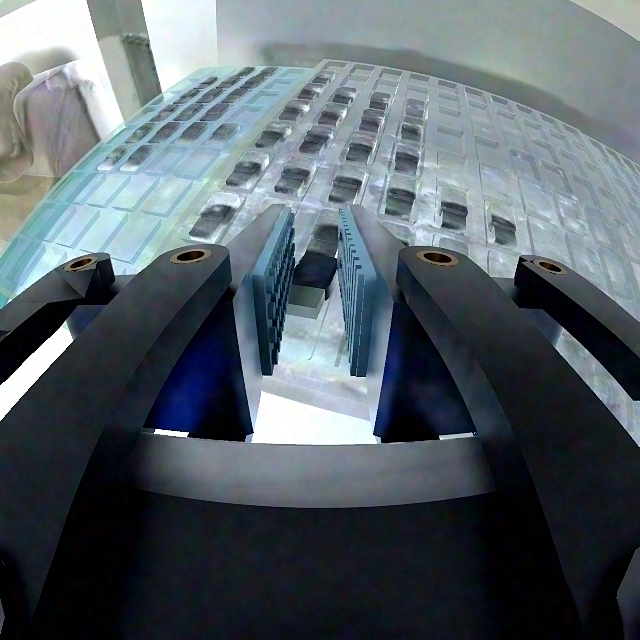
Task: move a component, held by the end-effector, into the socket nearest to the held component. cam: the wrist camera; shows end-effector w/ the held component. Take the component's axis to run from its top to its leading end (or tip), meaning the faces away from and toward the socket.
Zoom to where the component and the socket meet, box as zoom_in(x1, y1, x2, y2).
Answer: zoom_in(210, 200, 420, 410)
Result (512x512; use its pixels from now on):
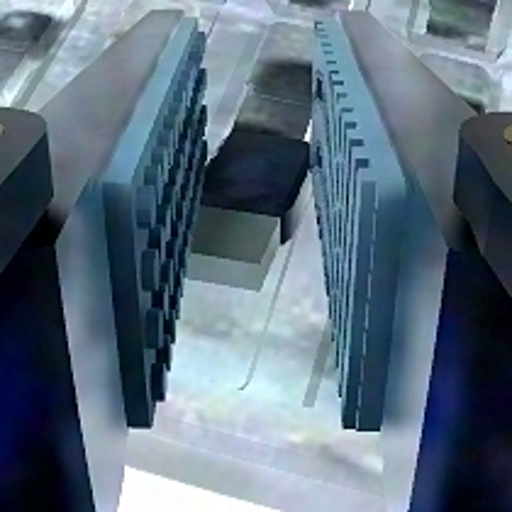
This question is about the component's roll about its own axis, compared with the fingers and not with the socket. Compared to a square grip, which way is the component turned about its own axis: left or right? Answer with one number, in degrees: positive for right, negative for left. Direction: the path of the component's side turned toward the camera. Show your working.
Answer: Across its leading end, its midline runs from (198, 218) to (296, 234)
Square in the fingers, that would run from (195, 226) to (297, 226)
So it's rolled about 15° left
Final answer: -15
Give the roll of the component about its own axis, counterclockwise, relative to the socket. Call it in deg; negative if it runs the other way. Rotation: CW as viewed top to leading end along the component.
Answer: 1
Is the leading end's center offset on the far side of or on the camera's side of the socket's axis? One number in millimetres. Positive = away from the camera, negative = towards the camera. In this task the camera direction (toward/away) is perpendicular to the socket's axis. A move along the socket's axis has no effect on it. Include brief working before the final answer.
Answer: Leading end at (246, 226), socket at (217, 269)
Gap along the axis ≈ 7.7 mm
Pushed straight in, it lands at (247, 255)
Its miss has a component of 12.2 px away from the camera
Scale that way ≈ 5.78 px/mm
Offset = 12.2 / 5.78 = 2.1 mm
Final answer: 2.1
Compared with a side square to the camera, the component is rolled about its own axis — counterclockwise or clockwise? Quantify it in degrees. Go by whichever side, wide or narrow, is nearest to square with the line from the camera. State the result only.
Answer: Clockwise, 17°
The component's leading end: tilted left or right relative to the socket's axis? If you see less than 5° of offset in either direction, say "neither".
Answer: neither
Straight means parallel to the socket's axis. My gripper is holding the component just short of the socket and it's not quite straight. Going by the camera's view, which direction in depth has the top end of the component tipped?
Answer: Away from the camera
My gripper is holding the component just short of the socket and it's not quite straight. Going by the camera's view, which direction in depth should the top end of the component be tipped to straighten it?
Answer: Toward the camera
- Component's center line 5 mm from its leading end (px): (245, 197)
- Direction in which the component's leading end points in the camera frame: [0.00, 0.75, 0.66]
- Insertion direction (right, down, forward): [-0.01, 0.49, 0.87]
